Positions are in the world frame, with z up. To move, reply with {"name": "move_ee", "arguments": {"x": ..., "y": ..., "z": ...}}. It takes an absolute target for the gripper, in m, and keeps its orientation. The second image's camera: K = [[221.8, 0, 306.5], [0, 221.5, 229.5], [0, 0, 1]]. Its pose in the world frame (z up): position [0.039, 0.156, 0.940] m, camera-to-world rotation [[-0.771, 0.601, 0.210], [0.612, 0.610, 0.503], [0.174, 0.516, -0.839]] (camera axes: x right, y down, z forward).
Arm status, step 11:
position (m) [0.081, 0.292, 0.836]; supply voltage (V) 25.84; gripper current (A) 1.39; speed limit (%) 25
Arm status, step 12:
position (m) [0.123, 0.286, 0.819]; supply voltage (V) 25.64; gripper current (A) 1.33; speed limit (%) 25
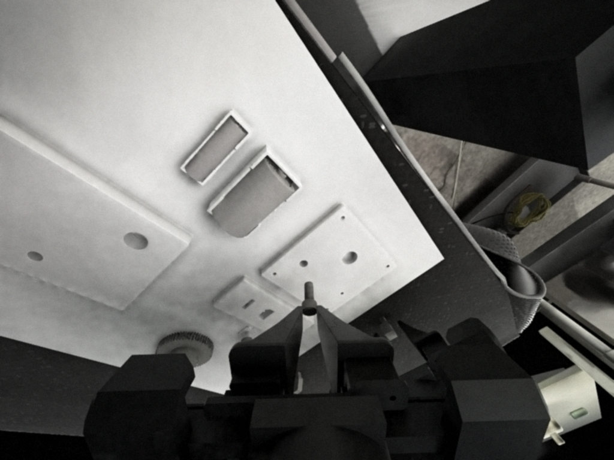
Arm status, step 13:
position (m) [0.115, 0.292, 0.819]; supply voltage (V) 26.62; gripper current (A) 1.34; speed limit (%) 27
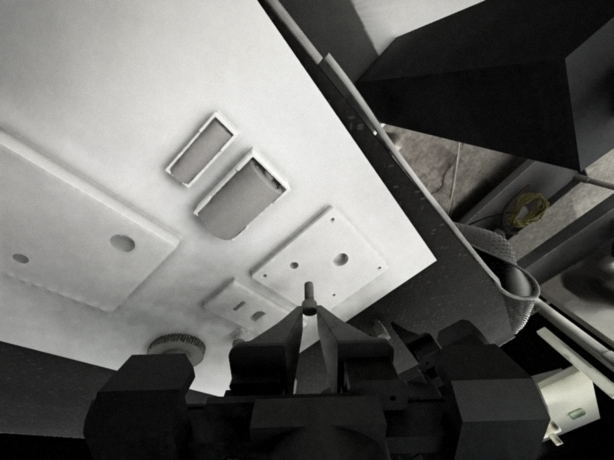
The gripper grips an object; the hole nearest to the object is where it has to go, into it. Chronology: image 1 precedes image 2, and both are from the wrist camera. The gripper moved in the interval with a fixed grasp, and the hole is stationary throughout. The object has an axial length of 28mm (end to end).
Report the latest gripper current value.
1.34 A
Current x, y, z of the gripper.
[0.115, 0.292, 0.819]
